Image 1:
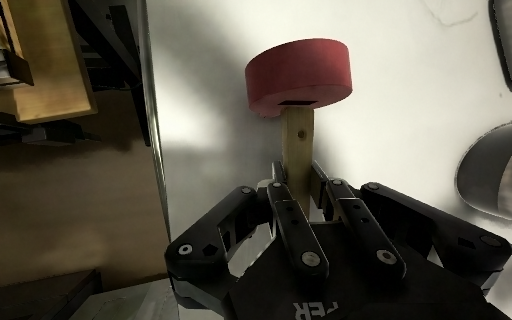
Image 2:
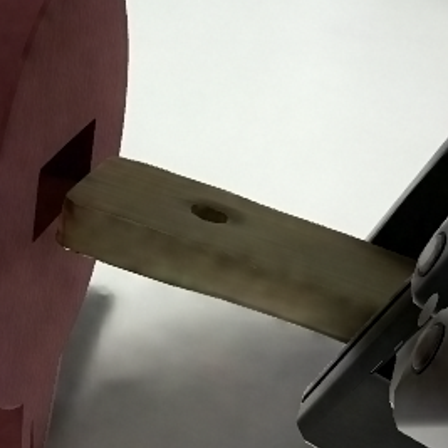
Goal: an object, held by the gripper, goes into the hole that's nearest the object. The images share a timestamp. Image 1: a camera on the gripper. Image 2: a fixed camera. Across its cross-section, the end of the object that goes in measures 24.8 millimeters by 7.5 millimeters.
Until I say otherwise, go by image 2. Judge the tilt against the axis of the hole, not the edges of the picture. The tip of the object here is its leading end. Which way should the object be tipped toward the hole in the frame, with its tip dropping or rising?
dropping
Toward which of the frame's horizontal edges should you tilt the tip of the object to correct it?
Toward the bottom edge
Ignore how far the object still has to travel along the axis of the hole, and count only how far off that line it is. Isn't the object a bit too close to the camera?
No
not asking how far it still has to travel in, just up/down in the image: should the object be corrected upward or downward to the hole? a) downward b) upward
b
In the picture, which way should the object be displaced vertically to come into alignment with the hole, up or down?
Up
